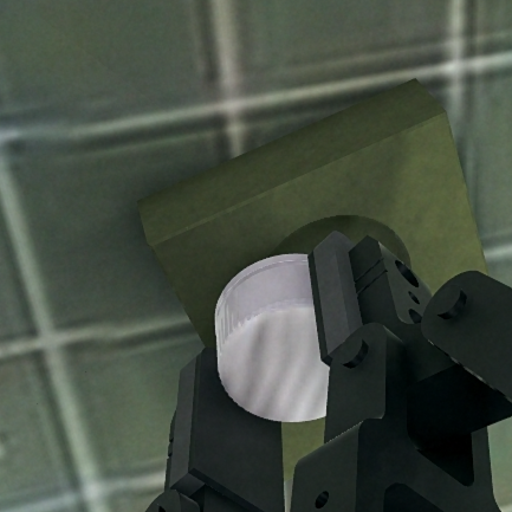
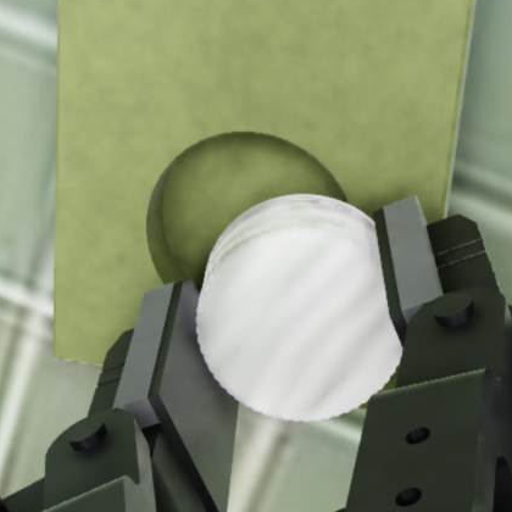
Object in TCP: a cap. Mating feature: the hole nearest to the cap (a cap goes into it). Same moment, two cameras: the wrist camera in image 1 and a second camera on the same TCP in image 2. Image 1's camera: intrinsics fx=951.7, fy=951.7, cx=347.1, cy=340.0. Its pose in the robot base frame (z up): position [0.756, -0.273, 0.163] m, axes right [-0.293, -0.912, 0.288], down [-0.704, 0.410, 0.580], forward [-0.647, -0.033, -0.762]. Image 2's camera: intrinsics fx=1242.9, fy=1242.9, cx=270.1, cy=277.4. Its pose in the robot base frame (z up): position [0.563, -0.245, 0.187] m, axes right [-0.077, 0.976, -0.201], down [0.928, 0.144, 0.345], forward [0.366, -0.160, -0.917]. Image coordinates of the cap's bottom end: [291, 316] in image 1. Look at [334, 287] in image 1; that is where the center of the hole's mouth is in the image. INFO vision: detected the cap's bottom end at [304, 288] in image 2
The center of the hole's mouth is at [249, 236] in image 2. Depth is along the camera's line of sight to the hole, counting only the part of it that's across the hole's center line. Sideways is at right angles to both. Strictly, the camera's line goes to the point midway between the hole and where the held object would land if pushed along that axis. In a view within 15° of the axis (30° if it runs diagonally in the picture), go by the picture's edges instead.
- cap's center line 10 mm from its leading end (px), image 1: [296, 347]
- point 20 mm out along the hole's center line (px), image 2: [220, 278]
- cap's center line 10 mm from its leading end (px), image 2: [302, 313]
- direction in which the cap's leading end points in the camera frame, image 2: [0.05, -0.37, 0.93]
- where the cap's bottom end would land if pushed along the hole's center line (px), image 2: [313, 270]
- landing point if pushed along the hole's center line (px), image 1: [281, 294]
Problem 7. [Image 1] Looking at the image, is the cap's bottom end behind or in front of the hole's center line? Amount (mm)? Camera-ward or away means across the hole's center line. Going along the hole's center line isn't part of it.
4 mm in front
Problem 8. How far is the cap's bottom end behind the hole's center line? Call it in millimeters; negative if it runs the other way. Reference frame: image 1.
-4
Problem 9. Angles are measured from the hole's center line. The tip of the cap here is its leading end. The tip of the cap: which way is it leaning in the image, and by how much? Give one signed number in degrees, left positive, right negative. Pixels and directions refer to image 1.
-9°
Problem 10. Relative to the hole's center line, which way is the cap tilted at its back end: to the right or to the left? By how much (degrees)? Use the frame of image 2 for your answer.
8° right
